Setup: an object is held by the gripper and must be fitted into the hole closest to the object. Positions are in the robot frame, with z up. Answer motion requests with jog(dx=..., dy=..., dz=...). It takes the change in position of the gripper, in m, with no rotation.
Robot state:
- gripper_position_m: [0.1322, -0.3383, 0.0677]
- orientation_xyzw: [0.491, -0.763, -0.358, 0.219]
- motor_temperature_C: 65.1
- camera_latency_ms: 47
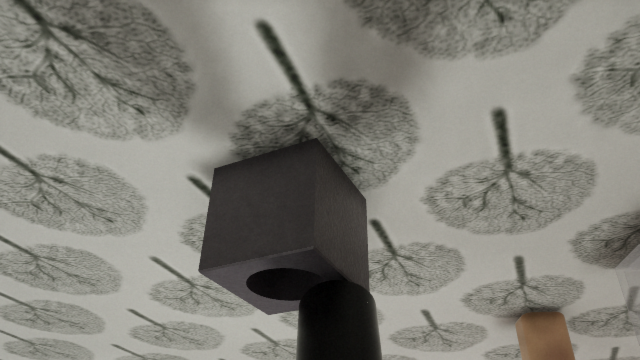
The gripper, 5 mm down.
jog(dx=0.0000, dy=0.0000, dz=-0.0050)
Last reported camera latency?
47 ms
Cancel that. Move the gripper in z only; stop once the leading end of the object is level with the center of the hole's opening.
jog(dx=0.0000, dy=0.0000, dz=-0.0060)
